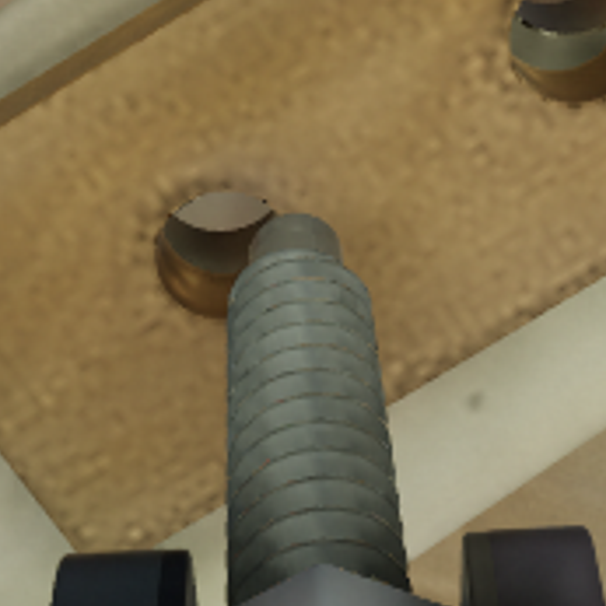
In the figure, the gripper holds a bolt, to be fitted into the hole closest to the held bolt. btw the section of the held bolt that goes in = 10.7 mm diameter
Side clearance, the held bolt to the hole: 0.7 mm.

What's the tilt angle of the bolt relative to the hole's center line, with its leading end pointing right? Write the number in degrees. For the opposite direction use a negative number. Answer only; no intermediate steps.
0
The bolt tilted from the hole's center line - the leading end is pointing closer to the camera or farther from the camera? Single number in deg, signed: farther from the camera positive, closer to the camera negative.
-10
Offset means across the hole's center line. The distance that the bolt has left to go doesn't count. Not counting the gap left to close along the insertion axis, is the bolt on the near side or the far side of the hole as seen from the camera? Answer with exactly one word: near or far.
near
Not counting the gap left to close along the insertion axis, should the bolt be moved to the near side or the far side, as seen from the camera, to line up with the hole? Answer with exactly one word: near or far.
far
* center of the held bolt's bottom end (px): [295, 248]
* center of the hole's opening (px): [224, 257]
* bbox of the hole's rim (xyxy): [154, 193, 293, 321]
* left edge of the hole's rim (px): [154, 261]
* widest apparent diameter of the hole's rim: 139 px
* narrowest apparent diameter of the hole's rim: 127 px
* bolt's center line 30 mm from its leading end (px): [315, 538]
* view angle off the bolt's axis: 36 degrees
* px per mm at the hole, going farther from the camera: 10.5
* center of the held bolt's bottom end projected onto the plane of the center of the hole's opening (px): [290, 192]
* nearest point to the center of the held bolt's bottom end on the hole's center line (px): [223, 318]
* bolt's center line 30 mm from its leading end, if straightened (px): [313, 470]
